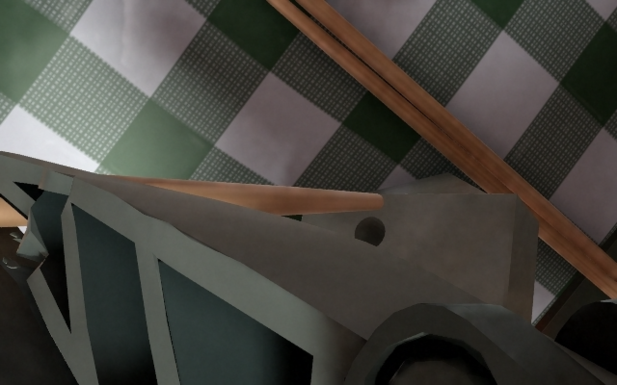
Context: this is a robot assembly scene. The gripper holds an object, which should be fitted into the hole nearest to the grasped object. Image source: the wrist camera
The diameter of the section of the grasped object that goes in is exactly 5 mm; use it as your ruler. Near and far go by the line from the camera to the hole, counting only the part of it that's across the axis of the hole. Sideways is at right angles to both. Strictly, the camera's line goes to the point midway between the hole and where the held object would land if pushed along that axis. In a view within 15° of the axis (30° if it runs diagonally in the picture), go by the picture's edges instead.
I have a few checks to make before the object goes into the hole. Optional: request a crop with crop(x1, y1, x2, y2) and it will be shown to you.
crop(310, 130, 460, 280)
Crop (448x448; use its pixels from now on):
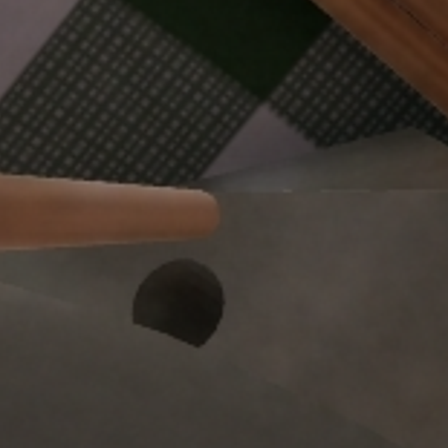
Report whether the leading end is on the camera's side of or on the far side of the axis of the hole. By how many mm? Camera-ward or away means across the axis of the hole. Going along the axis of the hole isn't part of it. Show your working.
Leading end at [200, 214], hole at [177, 307]
Gap along the axis ≈ 10.7 mm
Pushed straight in, it lands at [248, 250]
Its miss has a component of 24.9 px towards the camera
Scale that way ≈ 9.23 px/mm
Offset = 24.9 / 9.23 = 2.7 mm
So: Camera's side, 2.7 mm
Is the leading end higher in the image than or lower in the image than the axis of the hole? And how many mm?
Higher, 8.2 mm
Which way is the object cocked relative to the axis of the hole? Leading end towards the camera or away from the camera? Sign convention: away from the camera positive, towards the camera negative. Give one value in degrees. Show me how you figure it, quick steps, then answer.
Leading end at [200, 214]
30 mm back along its center line: [62, 213]
If it were straight, that would be at [38, 93]
The difference has a component of 76.4 px towards the camera
At about 10.48 px/mm, that's 76.4 / 10.48 = 7.3 mm
Its back end leans asin(7.3 / 30) = 14° that way, so its leading end points away from the camera
So: 14
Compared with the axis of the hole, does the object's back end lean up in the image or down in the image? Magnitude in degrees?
Down, 13°
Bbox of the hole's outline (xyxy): [131, 259, 224, 356]
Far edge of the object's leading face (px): [180, 202]
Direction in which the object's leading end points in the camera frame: [0.44, 0.02, 0.90]
